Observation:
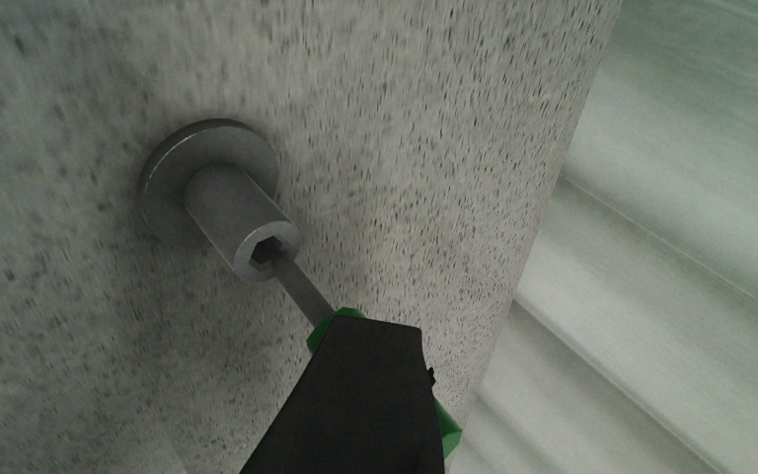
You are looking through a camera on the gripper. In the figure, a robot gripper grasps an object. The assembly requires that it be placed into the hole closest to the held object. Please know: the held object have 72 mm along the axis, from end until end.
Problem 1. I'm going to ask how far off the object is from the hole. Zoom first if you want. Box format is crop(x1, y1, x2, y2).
crop(200, 210, 340, 350)
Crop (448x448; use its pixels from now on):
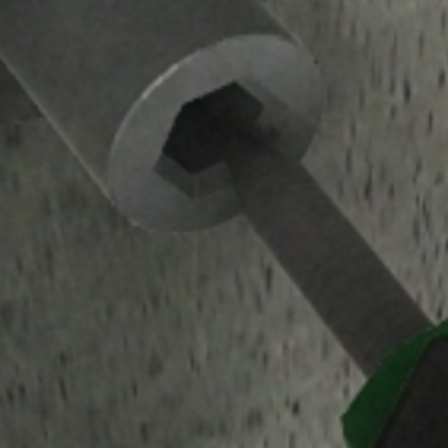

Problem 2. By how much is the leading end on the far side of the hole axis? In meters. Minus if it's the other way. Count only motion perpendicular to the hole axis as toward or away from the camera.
0.0017

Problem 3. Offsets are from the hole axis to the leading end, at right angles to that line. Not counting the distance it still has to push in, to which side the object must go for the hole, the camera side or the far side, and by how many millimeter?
To the camera side, 1.7 mm.

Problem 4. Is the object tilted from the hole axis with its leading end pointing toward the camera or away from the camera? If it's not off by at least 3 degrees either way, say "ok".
ok

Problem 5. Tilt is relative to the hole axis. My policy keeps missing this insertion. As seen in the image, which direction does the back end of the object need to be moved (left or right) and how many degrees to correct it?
Right, 2 degrees

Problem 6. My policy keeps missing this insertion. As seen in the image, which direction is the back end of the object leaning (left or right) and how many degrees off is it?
Left, 2 degrees

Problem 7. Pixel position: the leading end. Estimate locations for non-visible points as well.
[237, 144]

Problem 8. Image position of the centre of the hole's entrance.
[222, 138]

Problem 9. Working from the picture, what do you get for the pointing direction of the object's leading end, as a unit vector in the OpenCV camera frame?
[-0.59, -0.59, 0.55]

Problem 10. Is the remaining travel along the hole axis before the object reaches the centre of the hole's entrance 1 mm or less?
Yes

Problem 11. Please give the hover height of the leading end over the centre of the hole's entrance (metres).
0.0004

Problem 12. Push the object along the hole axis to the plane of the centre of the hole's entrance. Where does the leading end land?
[235, 142]
